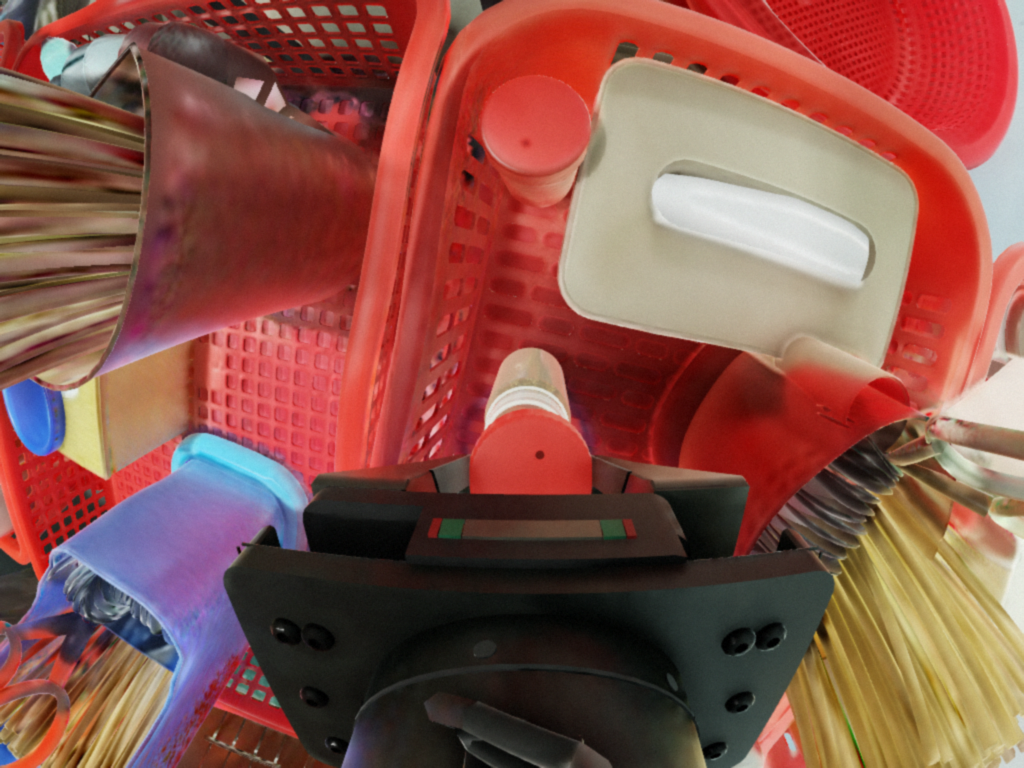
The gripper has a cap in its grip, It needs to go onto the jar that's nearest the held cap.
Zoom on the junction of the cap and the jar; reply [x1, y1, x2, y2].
[450, 350, 660, 560]
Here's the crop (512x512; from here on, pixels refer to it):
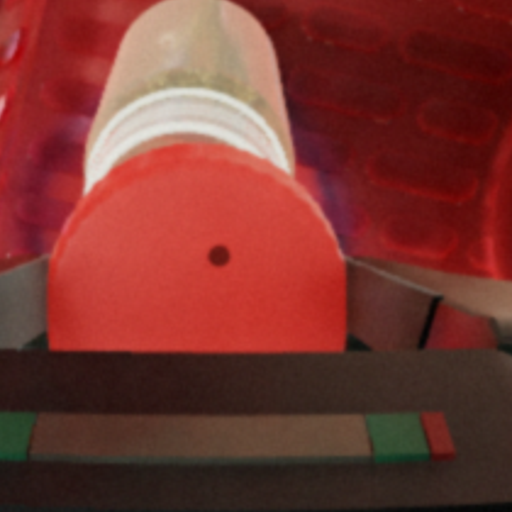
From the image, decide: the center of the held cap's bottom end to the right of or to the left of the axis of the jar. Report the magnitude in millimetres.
Right, 2.5 mm
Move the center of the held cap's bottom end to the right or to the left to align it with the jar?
Left
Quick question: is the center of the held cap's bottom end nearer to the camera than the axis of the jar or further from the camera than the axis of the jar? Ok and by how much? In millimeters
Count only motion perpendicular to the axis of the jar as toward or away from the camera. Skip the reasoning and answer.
Nearer, 0.5 mm
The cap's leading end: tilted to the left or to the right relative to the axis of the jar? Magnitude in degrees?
Left, 0.3°
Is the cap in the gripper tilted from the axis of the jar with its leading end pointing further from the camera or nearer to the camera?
Further
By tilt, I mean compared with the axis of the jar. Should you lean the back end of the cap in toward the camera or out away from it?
away
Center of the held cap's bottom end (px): (197, 286)
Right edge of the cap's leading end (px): (342, 293)
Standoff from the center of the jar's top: 26.7 mm
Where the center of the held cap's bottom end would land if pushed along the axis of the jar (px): (200, 218)
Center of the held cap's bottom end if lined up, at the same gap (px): (179, 288)
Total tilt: 12.9°
